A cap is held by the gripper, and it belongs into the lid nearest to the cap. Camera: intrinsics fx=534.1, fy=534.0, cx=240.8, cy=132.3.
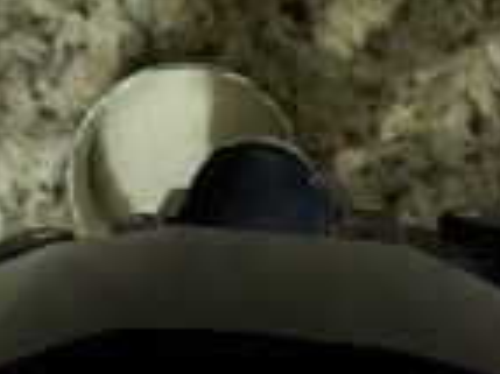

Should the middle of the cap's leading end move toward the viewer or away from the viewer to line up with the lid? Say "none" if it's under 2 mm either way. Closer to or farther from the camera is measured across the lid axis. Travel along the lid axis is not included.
Toward
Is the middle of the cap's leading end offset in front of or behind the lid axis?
Behind
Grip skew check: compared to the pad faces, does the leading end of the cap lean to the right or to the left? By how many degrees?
0°
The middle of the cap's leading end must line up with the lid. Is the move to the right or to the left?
Left
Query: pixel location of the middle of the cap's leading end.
(256, 199)
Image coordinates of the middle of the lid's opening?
(186, 182)
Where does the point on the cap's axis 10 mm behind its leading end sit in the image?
(255, 208)
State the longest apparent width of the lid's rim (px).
227
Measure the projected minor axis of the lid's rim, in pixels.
217
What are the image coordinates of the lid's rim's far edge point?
(181, 288)
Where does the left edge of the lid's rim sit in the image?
(72, 176)
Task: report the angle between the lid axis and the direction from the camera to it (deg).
15
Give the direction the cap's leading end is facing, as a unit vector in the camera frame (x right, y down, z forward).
[0.05, -0.14, 0.99]
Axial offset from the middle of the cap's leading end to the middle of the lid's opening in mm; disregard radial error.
Hard to tell at this size: probably 1 to 19 mm. A closer look would settle it.
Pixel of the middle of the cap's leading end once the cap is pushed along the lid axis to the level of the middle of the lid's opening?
(255, 196)
